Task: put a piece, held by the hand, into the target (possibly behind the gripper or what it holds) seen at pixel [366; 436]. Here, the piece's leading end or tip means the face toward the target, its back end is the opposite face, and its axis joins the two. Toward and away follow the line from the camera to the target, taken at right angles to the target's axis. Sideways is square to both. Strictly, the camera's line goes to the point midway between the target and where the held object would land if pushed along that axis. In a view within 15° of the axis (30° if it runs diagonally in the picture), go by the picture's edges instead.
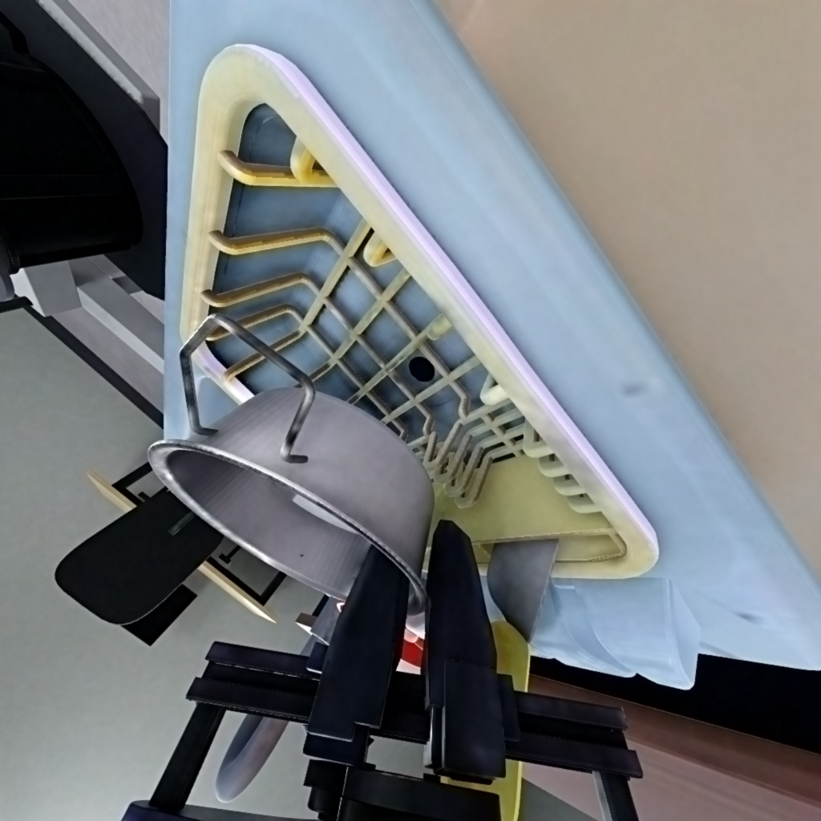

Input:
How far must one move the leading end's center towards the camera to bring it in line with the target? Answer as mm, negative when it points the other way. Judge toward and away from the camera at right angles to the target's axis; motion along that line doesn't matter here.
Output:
13.7

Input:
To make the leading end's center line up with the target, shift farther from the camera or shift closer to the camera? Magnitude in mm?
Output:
13.7 mm closer

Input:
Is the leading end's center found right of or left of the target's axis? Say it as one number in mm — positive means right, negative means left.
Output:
-0.5

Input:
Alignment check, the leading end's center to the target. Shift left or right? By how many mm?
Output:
0.5 mm right
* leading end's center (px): [340, 465]
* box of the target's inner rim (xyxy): [188, 48, 648, 567]
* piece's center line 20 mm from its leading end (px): [312, 506]
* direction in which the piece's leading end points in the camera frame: [0.34, -0.64, 0.69]
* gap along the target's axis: 10.3 mm
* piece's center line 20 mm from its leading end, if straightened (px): [307, 503]
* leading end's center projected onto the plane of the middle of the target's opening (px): [354, 449]
